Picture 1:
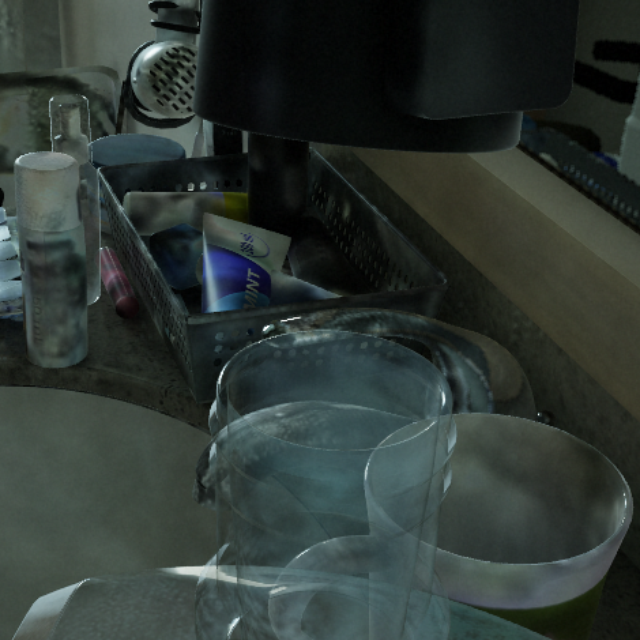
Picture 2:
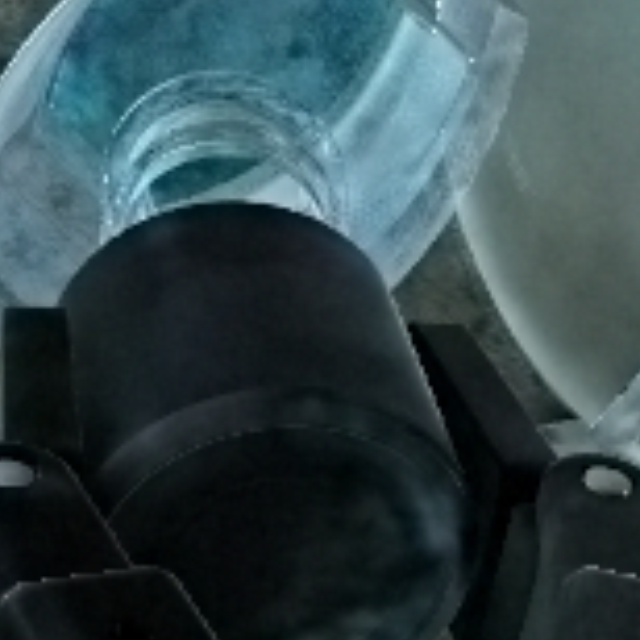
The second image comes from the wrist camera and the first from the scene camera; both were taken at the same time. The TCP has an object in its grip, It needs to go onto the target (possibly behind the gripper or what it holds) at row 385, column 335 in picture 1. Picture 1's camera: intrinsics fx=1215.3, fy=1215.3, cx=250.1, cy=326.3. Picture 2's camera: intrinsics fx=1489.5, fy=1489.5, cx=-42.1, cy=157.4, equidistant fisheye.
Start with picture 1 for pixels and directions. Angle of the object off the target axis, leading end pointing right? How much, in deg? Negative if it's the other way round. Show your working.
Leading end at (351, 128)
10 mm back along its center line: (360, 49)
If it were straight, that would be at (355, 52)
The difference has a component of 4.2 px right
At about 7.92 px/mm, that's 4.2 / 7.92 = 0.5 mm
Its back end leans asin(0.5 / 10) = 3° that way, so its leading end points left
Answer: -3

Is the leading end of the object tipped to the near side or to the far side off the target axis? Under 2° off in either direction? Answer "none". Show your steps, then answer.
Leading end at (351, 128)
10 mm back along its center line: (360, 49)
If it were straight, that would be at (355, 52)
The difference has a component of 4.6 px to the far side
At about 2.18 px/mm, that's 4.6 / 2.18 = 2.1 mm
Its back end leans asin(2.1 / 10) = 12° that way, so its leading end points to the near side
Answer: Near side
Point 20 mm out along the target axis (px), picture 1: (342, 260)
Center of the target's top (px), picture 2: (224, 263)
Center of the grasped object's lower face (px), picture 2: (223, 358)
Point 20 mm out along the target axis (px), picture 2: (223, 306)
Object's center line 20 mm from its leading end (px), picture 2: (246, 451)
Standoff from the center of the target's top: 39.0 mm
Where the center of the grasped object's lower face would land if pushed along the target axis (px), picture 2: (224, 264)
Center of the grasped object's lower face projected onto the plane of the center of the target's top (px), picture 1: (336, 385)
